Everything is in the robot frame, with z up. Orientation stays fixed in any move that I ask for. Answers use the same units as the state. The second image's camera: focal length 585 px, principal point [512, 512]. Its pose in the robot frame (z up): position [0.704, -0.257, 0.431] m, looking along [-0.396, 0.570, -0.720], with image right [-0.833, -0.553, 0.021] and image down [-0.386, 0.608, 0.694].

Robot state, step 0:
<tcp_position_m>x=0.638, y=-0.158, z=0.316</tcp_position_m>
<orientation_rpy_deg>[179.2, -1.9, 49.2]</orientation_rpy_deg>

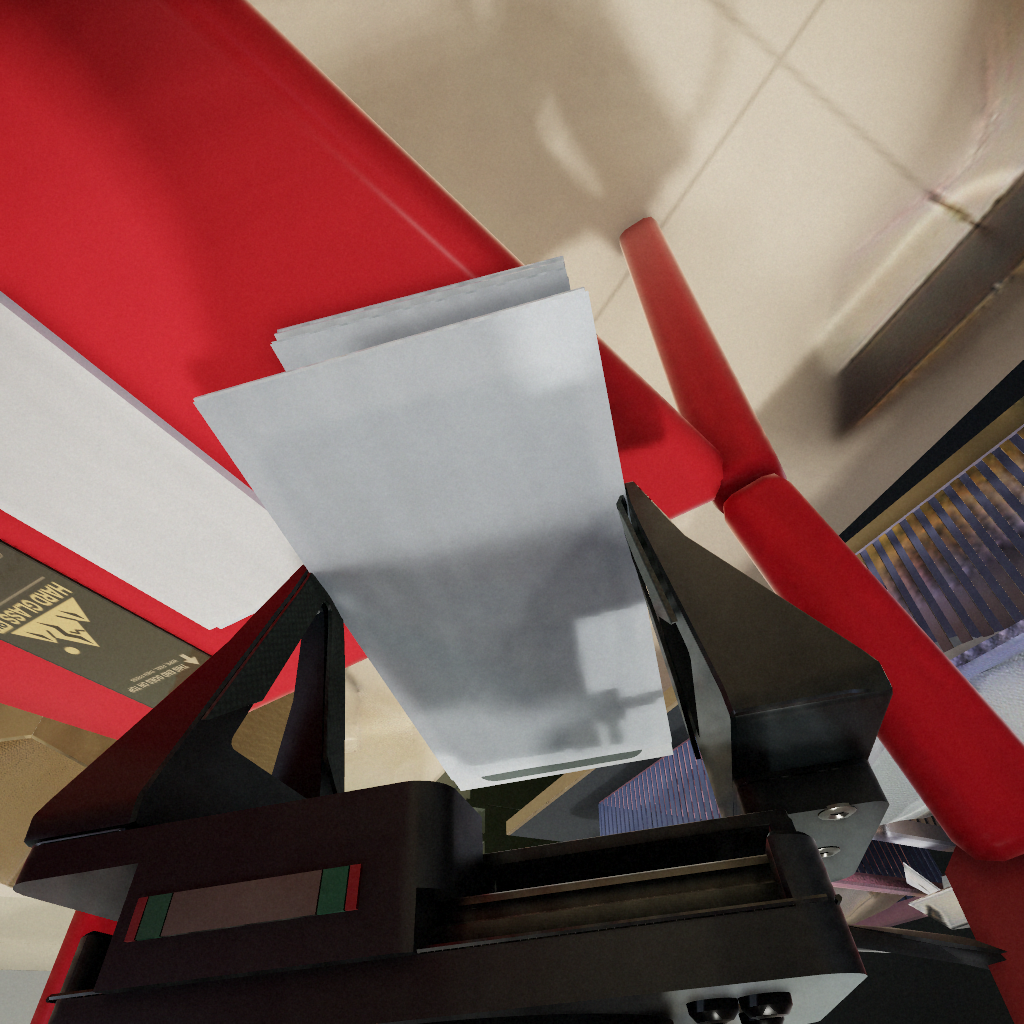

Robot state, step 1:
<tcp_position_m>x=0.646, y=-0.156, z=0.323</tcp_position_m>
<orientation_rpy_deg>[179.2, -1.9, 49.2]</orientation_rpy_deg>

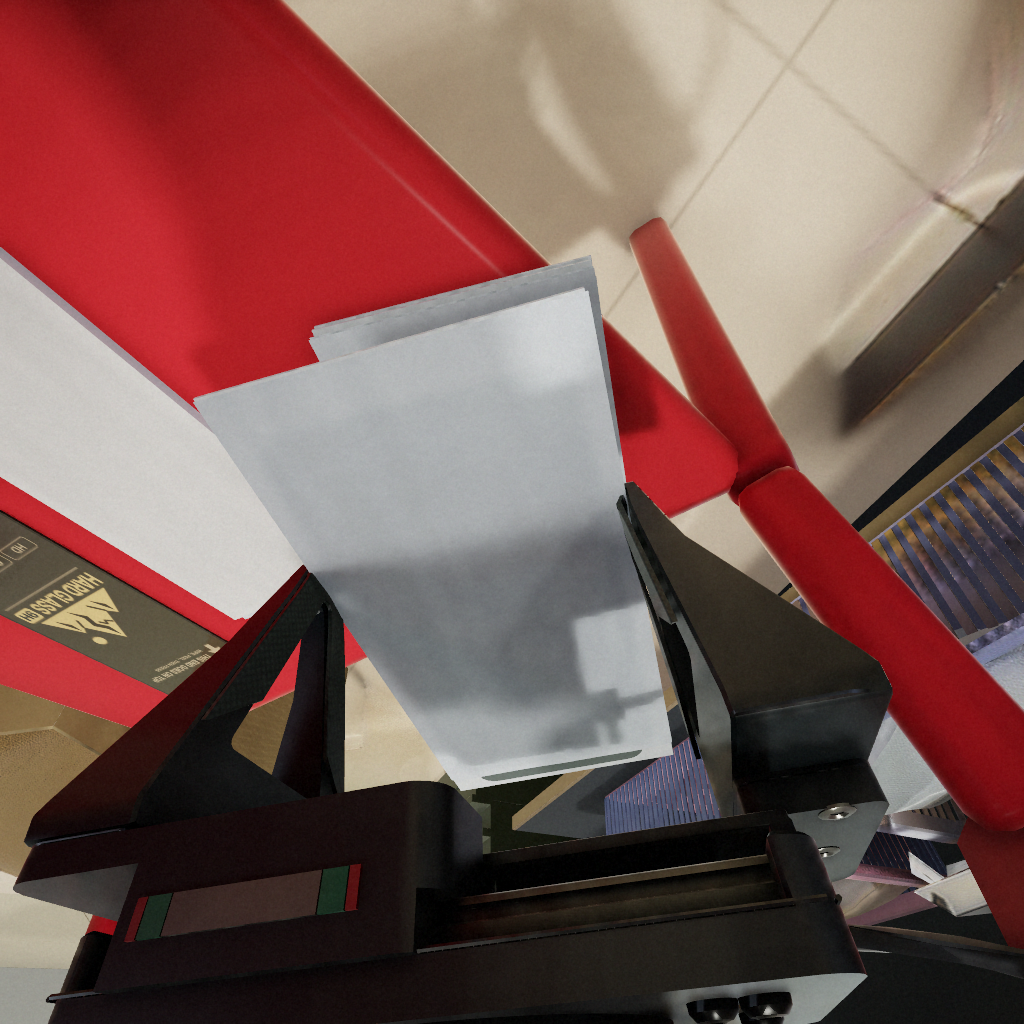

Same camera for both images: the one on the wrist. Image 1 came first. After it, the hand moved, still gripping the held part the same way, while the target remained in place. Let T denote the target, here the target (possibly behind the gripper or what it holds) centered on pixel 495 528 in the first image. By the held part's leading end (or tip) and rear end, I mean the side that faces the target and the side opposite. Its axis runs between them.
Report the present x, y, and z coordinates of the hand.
x=0.646, y=-0.156, z=0.323

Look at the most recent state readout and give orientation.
[179.2, -1.9, 49.2]

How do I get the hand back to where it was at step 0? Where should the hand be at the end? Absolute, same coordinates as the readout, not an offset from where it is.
x=0.638, y=-0.158, z=0.316
